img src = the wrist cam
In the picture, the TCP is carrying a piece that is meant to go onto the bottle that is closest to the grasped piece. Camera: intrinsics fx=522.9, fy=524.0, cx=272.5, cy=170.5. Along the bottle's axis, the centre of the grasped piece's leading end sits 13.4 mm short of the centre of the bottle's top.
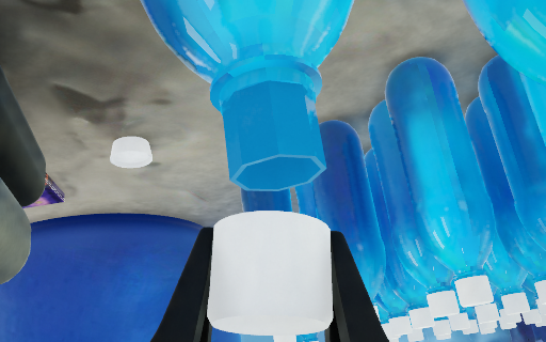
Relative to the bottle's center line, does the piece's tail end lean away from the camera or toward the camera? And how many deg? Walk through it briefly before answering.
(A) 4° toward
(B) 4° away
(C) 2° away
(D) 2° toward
Leading end at x=271, y=232
20 mm back along its center line: x=270, y=309
If it were straight, that would be at x=282, y=309
The difference has a component of 0.8 px toward the camera
At about 0.55 px/mm, that's 0.8 / 0.55 = 1.5 mm
Its tail end leans asin(1.5 / 20) = 4° that way, so its leading end points away from the camera
Answer: A
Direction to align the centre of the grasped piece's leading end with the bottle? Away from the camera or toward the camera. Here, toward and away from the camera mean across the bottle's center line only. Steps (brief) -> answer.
Leading end at x=271, y=232, bottle at x=278, y=174
Gap along the axis ≈ 13.4 mm
Pushed straight on, it lands at x=265, y=185
Its miss has a component of 8.8 px away from the camera
Scale that way ≈ 1.36 px/mm
Offset = 8.8 / 1.36 = 6.5 mm
Answer: Toward
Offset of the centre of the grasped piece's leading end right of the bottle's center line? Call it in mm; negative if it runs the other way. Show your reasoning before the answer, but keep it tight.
Leading end at x=271, y=232, bottle at x=278, y=174
Gap along the axis ≈ 13.4 mm
Pushed straight on, it lands at x=265, y=185
Its miss has a component of 14.7 px left
Scale that way ≈ 3.74 px/mm
Offset = 14.7 / 3.74 = 3.9 mm
Answer: -3.9
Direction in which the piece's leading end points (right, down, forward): [0.02, -0.90, 0.44]
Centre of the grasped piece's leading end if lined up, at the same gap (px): x=285, y=223
